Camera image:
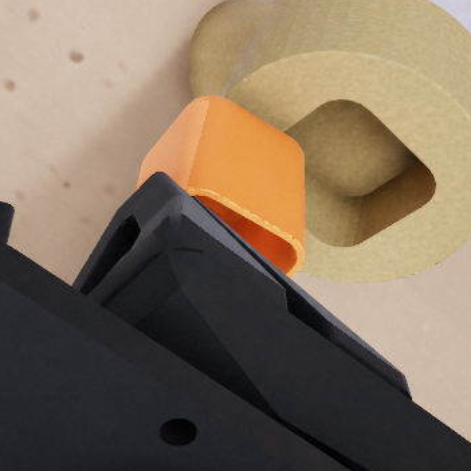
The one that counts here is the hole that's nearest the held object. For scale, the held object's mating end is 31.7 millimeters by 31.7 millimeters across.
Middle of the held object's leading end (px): (222, 159)
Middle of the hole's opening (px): (341, 177)
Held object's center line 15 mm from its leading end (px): (217, 200)
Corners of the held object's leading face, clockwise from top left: (204, 81), (315, 149), (238, 228), (133, 169)
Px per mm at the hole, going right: 4.3
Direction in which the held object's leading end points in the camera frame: [0.12, -0.61, 0.78]
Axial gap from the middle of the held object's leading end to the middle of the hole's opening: 3.4 mm
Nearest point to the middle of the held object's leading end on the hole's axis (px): (339, 186)
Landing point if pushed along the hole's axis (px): (225, 151)
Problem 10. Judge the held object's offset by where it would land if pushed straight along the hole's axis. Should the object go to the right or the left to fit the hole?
It should go to the right.
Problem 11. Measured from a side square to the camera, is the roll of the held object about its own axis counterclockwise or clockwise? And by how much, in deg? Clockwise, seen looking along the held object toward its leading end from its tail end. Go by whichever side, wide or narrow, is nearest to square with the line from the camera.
Clockwise, 29°
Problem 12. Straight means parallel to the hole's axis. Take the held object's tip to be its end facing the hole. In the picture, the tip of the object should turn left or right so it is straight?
right
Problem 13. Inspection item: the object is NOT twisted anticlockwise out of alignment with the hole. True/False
False
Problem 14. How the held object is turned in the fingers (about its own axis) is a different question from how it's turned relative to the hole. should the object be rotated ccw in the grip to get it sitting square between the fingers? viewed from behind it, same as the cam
no
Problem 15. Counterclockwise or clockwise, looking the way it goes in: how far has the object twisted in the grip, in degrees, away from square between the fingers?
counterclockwise, 8 degrees
